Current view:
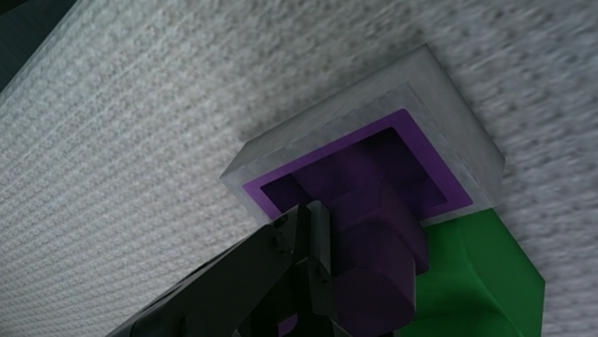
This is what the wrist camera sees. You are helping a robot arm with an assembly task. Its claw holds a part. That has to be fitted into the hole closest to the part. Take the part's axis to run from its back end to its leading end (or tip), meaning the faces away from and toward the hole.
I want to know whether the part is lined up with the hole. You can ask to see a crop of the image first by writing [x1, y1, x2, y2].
[190, 7, 520, 337]
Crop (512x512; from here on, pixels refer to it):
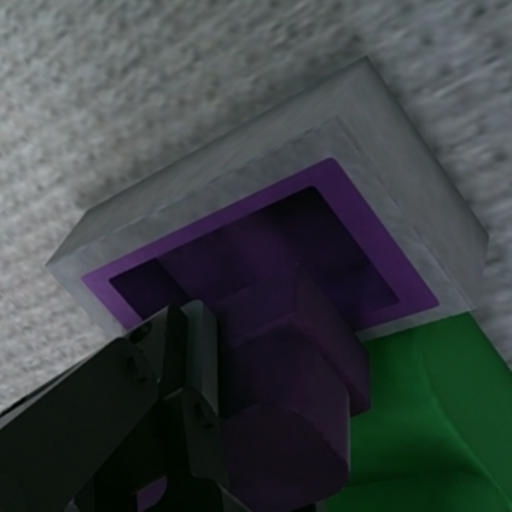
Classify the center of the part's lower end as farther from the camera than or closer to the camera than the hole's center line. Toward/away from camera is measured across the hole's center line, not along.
Farther
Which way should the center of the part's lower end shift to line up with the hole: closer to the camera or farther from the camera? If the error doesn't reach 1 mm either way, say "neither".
Closer
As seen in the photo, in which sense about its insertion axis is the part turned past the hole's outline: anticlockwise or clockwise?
clockwise
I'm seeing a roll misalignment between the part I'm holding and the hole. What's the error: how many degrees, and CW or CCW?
2° CW
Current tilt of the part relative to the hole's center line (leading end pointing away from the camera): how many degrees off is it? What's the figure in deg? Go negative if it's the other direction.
10
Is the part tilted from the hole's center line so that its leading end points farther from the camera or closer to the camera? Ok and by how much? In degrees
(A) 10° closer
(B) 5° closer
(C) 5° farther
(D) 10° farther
D
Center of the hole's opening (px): [242, 290]
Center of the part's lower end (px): [224, 361]
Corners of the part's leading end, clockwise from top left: [88, 367], [298, 260], [371, 354], [163, 444]
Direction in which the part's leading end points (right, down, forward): [0.17, -0.55, 0.82]
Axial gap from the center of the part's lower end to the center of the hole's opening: 9.4 mm
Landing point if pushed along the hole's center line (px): [236, 335]
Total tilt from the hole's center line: 14°
